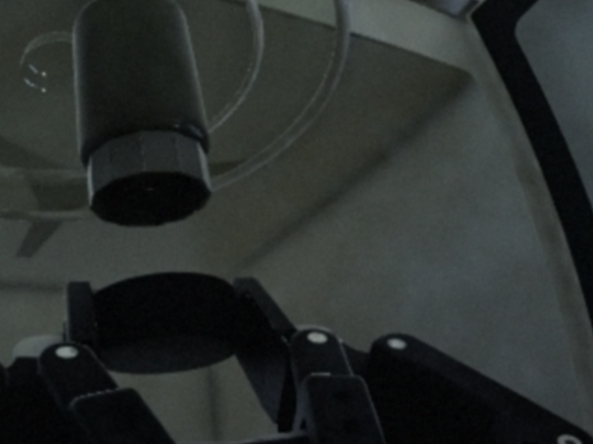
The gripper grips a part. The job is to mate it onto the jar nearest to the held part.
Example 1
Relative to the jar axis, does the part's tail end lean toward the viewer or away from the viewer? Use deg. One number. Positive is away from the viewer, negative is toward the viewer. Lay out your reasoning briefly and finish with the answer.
If it were straight, the part would be seen about 73° from end-on
It's seen about 70° from end-on
Its tail end leans 73 - 70 = 3° toward the viewer, so its leading end points away from the viewer
=> -3
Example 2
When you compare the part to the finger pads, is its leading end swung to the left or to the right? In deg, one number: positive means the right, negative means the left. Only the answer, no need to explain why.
0
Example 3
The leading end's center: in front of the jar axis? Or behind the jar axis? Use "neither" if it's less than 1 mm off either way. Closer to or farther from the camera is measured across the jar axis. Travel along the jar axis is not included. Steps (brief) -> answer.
Leading end at (161, 299), jar at (150, 201)
Gap along the axis ≈ 30.1 mm
Pushed straight on, it lands at (152, 205)
Its miss has a component of 4.0 px away from the viewer
Scale that way ≈ 1.48 px/mm
Offset = 4.0 / 1.48 = 2.7 mm
=> behind
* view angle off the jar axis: 63°
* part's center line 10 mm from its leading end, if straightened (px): (164, 333)
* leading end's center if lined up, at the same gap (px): (160, 296)
